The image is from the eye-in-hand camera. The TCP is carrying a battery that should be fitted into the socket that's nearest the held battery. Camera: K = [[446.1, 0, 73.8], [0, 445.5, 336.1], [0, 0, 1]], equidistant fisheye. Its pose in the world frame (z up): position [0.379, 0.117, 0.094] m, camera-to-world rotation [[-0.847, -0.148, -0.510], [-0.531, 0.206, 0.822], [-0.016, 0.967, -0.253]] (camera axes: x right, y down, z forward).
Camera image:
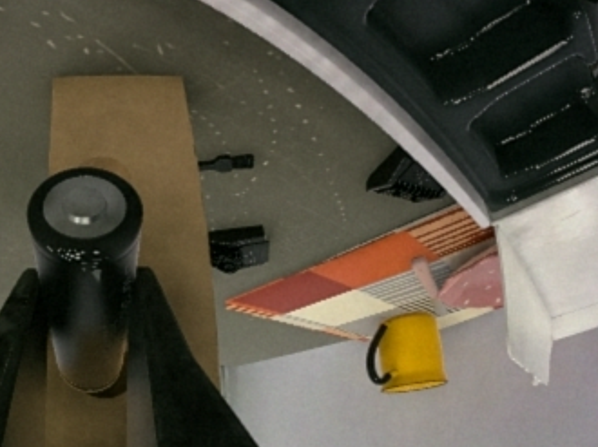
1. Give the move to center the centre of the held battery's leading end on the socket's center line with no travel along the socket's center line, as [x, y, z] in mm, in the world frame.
[-3.5, -2.5, 0.1]

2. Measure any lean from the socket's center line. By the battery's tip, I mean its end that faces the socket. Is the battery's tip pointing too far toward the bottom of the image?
Yes

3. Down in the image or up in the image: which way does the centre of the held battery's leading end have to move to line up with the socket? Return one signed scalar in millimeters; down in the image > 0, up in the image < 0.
+0.1

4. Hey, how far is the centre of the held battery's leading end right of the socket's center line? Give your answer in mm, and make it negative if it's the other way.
-4.3

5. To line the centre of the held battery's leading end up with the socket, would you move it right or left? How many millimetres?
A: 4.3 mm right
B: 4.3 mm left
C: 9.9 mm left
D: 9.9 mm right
A

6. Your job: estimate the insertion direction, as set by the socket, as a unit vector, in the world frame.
[-0.59, 0.81, 0.00]
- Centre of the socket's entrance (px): (105, 364)
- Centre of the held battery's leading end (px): (90, 362)
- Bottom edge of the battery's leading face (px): (90, 393)
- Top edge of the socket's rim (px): (104, 330)
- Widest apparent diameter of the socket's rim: 69 px
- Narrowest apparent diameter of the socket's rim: 68 px
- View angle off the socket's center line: 11.2 degrees
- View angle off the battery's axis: 20.5 degrees
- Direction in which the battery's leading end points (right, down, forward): [0.04, 0.40, 0.91]

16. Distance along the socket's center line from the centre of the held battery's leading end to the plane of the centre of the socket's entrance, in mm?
Unclear from nearly end-on: about 0 to 13 mm. A side view would settle it.
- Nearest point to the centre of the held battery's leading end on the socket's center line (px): (105, 362)
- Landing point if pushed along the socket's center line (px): (90, 363)
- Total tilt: 9.2 degrees
